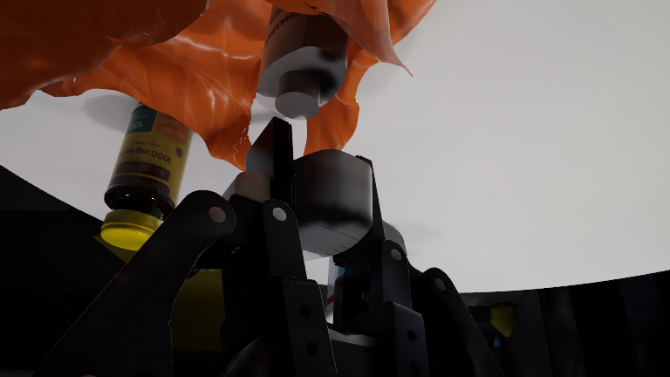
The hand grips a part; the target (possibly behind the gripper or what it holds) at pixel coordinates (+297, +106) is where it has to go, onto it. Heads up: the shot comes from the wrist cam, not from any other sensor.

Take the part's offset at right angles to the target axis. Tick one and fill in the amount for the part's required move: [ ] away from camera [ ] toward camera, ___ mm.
Away from camera, 7.0 mm
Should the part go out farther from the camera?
Yes
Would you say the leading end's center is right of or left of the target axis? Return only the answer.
Right
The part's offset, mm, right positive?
9.3 mm
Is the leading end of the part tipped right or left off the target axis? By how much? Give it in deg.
1 deg left
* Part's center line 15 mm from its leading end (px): (312, 222)
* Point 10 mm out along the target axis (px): (295, 126)
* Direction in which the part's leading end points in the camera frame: [0.03, -0.86, 0.52]
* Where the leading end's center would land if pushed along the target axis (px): (321, 98)
